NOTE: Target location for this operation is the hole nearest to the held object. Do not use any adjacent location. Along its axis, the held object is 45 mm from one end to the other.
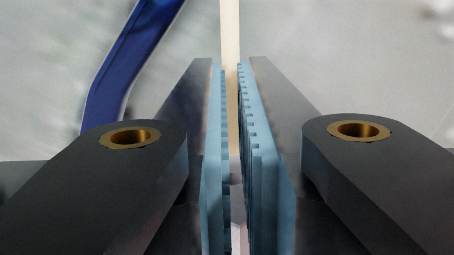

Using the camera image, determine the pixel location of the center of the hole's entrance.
(231, 178)
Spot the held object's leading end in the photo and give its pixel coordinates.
(233, 154)
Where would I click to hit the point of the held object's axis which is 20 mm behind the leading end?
(231, 80)
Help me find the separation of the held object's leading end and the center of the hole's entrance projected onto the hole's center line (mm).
6
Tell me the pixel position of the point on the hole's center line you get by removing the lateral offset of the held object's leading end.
(231, 158)
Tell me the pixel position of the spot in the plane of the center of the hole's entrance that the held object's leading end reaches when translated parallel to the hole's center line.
(233, 174)
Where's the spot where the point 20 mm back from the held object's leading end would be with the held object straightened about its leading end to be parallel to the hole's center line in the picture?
(232, 81)
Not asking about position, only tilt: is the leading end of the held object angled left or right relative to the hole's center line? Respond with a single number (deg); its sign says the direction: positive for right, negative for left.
1
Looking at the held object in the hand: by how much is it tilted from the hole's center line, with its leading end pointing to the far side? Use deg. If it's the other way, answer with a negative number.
-4
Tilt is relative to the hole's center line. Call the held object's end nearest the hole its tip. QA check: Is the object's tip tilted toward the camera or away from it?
The tip is tilted 4° toward the camera.
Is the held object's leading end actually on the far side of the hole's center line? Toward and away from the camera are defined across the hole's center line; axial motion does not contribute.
Yes
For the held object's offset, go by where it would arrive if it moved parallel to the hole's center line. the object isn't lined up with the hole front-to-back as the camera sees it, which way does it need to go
forward, toward the camera
